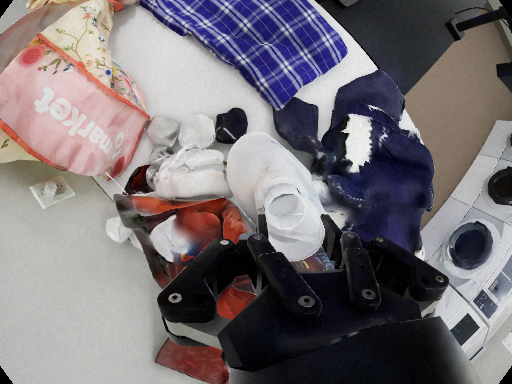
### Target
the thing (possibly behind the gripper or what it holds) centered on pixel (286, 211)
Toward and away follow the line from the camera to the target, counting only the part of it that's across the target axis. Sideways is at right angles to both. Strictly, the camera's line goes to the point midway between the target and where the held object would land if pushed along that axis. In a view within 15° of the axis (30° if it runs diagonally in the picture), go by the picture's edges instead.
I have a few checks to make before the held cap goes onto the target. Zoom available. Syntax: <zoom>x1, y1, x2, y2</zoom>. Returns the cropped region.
<zoom>250, 150, 350, 250</zoom>
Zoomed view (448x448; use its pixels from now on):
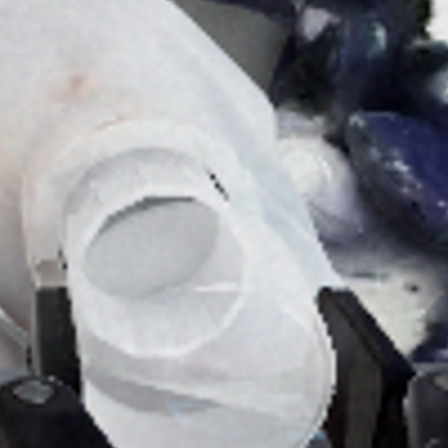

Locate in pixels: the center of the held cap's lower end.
x=183, y=317

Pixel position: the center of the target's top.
x=164, y=274

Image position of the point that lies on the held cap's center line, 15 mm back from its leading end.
x=196, y=362

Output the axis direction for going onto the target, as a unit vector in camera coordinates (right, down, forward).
[-0.02, -0.27, 0.96]

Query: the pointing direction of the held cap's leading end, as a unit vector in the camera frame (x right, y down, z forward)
[0.00, -0.39, 0.92]

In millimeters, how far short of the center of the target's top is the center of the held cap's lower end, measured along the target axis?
30.4 mm

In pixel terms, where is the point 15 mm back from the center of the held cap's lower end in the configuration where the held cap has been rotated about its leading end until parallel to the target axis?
x=199, y=352

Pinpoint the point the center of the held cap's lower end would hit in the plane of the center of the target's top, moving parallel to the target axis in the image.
x=158, y=259

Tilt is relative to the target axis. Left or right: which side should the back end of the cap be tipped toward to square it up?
Right

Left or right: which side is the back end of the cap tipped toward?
Left
